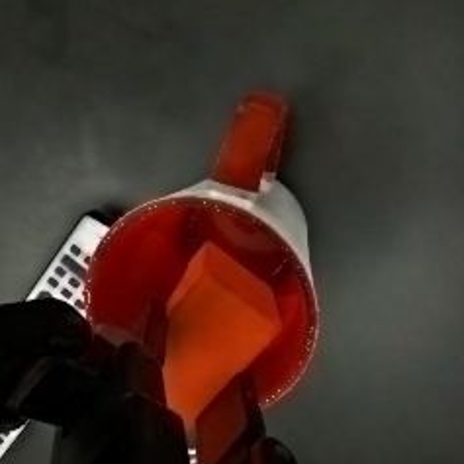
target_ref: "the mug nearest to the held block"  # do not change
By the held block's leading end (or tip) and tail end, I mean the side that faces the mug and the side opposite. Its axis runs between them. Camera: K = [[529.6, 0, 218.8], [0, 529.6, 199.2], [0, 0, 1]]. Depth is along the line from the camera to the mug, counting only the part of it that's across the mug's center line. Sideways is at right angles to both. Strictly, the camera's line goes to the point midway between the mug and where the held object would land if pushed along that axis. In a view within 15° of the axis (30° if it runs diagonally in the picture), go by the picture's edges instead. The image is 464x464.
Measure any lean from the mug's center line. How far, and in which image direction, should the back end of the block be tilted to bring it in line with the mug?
11° to the left
